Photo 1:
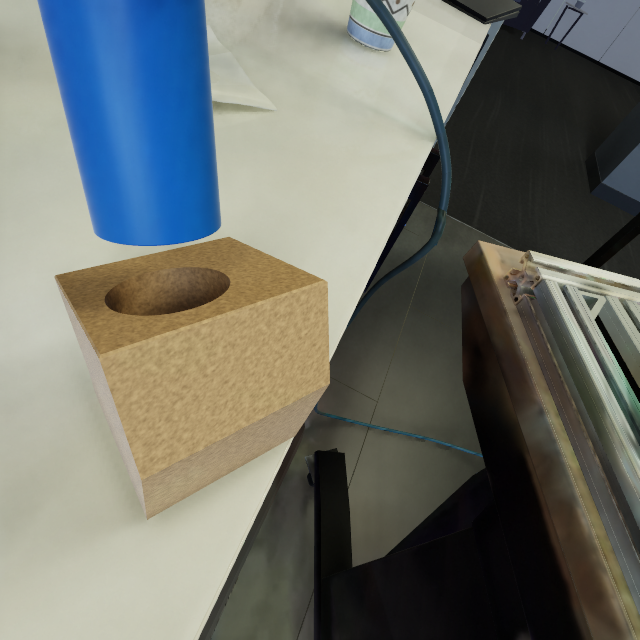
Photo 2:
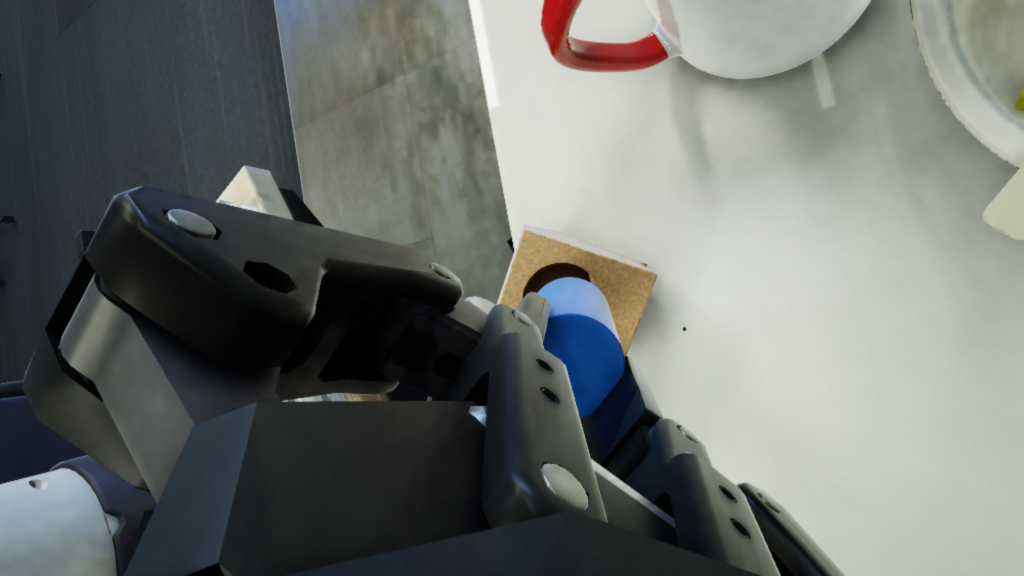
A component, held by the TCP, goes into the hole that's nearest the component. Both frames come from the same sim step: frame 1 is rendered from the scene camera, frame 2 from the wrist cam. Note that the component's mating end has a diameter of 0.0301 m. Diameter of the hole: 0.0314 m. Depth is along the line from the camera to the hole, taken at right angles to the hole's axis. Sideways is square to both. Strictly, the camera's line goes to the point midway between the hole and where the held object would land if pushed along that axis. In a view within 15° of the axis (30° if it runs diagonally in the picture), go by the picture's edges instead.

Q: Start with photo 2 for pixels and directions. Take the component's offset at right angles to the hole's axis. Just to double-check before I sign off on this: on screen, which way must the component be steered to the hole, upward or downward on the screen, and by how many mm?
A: Upward, 3 mm

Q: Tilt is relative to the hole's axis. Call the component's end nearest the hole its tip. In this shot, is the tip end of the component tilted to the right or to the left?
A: It's tilted to the right.

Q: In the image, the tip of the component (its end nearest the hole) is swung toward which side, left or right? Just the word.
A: right

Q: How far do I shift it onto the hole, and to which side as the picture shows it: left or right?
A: 2 mm to the left
